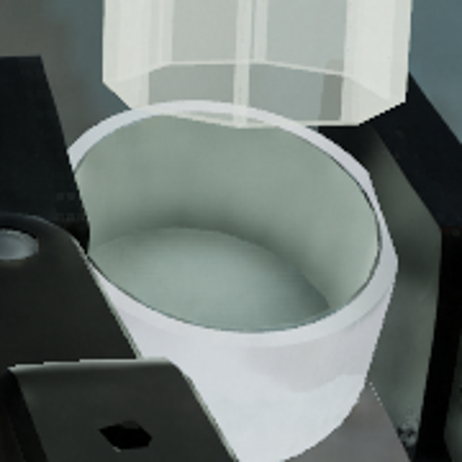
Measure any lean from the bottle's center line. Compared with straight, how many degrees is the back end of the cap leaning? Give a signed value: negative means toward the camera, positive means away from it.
+26°

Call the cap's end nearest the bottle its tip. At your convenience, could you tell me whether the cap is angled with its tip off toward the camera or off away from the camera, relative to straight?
Toward

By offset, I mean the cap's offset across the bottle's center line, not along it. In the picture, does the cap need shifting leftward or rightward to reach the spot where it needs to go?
It needs shifting rightward.

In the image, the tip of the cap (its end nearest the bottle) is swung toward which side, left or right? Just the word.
right
